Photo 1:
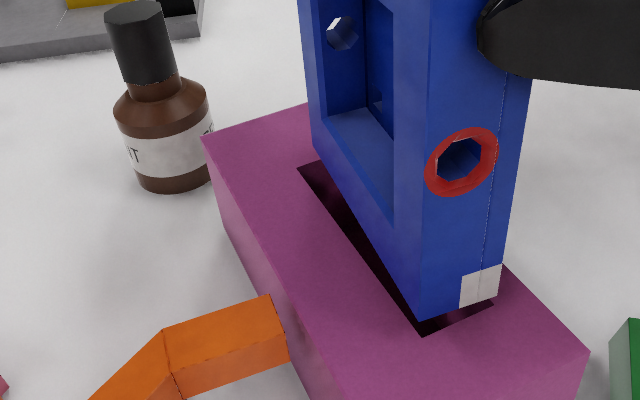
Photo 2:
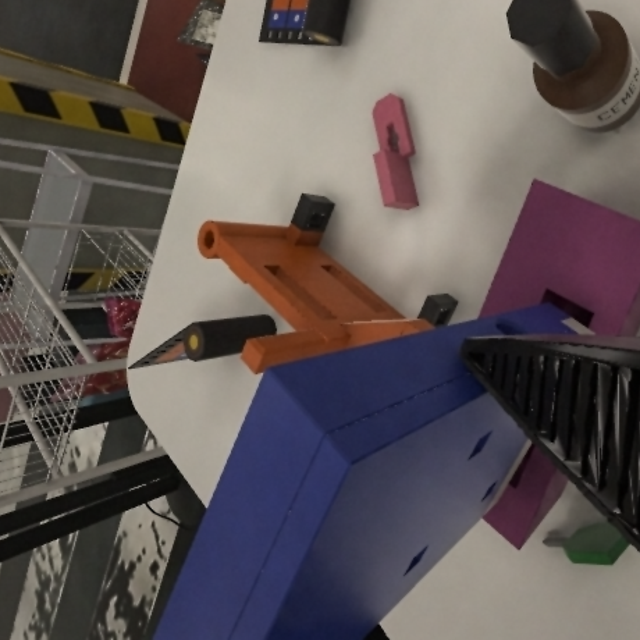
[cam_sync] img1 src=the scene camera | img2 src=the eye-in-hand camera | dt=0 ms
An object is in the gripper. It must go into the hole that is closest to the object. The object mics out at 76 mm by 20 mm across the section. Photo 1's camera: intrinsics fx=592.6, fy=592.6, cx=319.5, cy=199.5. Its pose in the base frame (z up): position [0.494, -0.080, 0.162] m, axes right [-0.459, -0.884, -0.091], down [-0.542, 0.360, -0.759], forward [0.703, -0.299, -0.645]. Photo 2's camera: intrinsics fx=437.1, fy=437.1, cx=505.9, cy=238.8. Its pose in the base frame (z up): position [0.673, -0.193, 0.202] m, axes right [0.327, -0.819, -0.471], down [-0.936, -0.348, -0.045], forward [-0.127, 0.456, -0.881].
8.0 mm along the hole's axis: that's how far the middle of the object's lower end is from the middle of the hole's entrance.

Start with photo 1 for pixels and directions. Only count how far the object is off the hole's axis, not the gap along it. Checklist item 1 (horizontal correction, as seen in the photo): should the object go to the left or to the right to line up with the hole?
Left
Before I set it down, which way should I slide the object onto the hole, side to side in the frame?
Left
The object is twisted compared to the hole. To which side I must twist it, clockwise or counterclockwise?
Counterclockwise
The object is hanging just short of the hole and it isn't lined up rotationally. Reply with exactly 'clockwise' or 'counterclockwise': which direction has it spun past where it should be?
clockwise
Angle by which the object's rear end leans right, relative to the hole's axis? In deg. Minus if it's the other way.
0.5
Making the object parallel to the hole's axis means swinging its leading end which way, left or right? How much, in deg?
right, 0.5 degrees
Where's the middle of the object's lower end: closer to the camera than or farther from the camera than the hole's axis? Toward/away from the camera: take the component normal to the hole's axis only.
closer
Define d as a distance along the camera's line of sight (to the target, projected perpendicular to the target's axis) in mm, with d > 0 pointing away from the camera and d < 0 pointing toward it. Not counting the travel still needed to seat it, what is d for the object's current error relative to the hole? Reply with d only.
-1.6
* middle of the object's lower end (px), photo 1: x=390, y=208
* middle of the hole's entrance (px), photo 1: x=380, y=226
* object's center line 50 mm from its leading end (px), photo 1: x=388, y=37
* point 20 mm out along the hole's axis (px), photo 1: x=378, y=170
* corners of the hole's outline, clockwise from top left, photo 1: x=295, y=167, x=352, y=148, x=494, y=304, x=421, y=338
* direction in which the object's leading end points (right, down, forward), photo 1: [0.08, 0.76, 0.64]
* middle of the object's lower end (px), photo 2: x=522, y=403
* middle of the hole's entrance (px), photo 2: x=530, y=389
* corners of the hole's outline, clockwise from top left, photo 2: x=546, y=287, x=594, y=313, x=515, y=489, x=474, y=456
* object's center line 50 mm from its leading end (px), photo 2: x=442, y=458
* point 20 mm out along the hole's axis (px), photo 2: x=506, y=404
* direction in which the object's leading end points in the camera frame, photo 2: [0.46, 0.04, 0.89]
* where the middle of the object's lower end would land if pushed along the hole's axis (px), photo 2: x=531, y=397
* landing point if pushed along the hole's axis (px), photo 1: x=390, y=229
